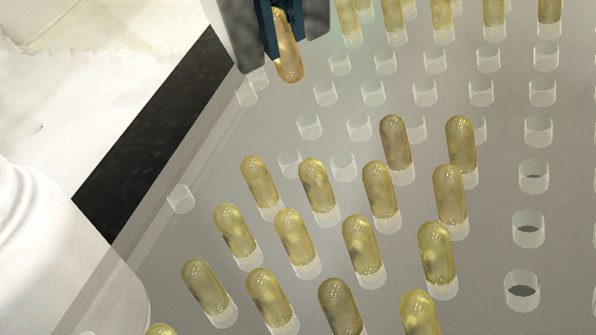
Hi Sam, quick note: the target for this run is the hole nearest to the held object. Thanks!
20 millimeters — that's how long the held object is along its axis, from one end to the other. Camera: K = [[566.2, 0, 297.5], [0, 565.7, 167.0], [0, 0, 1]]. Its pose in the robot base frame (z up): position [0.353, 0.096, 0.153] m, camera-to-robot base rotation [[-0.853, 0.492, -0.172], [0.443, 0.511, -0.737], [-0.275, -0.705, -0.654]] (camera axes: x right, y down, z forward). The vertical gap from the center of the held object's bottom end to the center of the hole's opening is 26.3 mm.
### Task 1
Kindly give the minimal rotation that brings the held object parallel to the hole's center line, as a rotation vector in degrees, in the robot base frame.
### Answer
[5, -2, 0]
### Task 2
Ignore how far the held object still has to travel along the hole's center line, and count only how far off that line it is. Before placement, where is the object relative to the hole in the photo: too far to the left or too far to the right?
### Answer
It's too far to the left.
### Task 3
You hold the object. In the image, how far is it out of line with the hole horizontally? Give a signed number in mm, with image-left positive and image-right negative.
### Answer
+5 mm
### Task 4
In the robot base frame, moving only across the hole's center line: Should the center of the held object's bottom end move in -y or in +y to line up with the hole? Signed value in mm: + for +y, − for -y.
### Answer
3
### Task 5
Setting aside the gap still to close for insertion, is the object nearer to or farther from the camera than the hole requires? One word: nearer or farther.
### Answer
farther
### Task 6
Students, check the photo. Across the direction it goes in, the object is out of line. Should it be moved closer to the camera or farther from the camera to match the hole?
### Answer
Closer
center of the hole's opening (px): (341, 159)
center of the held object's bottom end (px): (294, 80)
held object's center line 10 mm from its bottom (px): (282, 46)
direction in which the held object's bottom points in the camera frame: [0.26, 0.64, 0.72]
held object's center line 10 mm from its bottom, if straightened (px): (282, 43)
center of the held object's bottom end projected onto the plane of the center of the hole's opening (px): (322, 161)
